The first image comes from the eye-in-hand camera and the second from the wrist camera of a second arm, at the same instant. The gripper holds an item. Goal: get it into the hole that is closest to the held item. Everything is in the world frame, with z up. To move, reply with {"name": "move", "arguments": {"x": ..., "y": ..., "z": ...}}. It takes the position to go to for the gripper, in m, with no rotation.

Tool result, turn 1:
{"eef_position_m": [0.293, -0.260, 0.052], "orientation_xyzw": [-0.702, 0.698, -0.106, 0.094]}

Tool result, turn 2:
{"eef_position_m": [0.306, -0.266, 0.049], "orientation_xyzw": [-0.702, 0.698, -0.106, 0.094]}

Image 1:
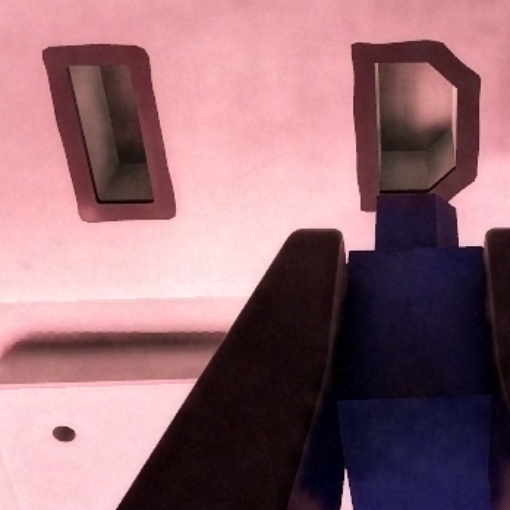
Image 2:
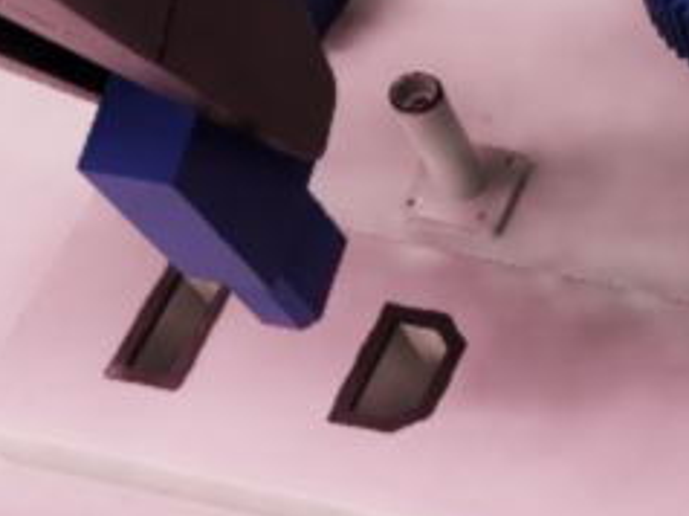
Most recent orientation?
[-0.702, 0.698, -0.106, 0.094]
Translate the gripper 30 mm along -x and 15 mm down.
{"name": "move", "arguments": {"x": 0.276, "y": -0.266, "z": 0.034}}
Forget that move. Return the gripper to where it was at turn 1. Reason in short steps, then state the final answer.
Now at [0.306, -0.266, 0.049]
Move by [-0.013, 0.006, 0.003]
x: 0.306 - 0.013 = 0.293
y: -0.266 + 0.006 = -0.260
z: 0.049 + 0.003 = 0.052
=> {"name": "move", "arguments": {"x": 0.293, "y": -0.260, "z": 0.052}}
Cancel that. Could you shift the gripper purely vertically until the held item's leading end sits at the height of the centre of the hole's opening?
{"name": "move", "arguments": {"x": 0.306, "y": -0.266, "z": 0.029}}
